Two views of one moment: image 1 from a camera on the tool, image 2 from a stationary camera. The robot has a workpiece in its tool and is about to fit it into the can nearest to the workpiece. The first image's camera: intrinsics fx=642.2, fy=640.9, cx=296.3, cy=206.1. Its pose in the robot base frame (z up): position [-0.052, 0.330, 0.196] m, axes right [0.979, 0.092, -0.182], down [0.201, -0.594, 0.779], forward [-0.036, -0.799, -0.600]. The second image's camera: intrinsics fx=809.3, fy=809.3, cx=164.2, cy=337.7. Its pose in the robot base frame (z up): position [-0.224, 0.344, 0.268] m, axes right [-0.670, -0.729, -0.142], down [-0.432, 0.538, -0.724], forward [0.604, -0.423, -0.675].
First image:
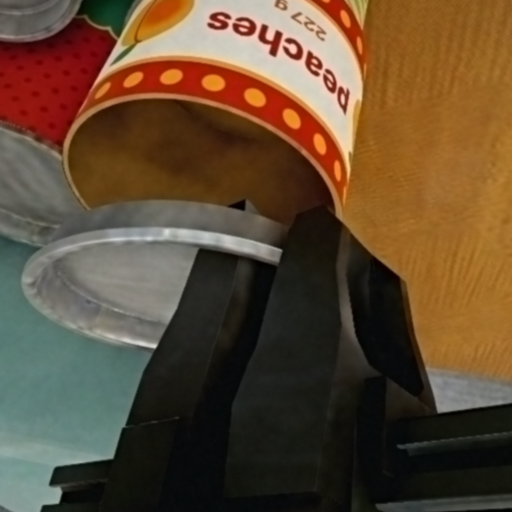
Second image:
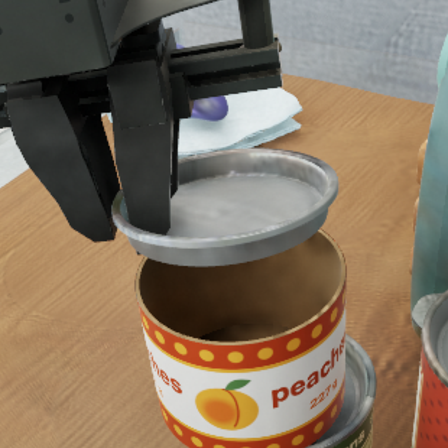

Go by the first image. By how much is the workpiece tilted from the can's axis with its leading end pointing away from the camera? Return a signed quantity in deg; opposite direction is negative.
-5

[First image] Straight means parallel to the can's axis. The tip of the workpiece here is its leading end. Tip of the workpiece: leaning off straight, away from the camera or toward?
Toward

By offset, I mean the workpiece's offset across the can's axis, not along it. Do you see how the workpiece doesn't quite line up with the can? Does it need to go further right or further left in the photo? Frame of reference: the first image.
It needs to go further left.

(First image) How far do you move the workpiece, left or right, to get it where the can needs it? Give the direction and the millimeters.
4 mm left

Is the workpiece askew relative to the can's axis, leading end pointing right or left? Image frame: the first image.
left

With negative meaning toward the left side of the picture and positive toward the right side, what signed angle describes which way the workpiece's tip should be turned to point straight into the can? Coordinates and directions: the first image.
+9°

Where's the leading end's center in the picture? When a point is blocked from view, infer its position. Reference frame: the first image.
[195, 271]

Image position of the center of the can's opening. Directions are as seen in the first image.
[201, 200]

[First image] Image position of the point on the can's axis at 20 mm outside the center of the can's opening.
[176, 272]

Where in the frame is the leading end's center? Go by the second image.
[225, 218]

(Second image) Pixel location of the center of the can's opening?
[238, 272]

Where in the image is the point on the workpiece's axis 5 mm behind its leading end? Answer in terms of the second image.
[224, 203]

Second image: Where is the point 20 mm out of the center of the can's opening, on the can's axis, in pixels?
[232, 219]

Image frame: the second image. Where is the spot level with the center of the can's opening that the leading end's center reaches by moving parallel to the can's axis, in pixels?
[231, 266]

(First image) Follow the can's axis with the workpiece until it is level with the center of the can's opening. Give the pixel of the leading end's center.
[217, 204]

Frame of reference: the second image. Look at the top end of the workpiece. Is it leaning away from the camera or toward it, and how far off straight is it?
Away from the camera, 11 degrees

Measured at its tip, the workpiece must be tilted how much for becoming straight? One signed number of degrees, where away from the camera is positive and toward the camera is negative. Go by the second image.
+11°

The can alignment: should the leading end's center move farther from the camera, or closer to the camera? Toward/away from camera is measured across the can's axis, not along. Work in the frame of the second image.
closer

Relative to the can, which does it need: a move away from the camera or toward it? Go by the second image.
toward
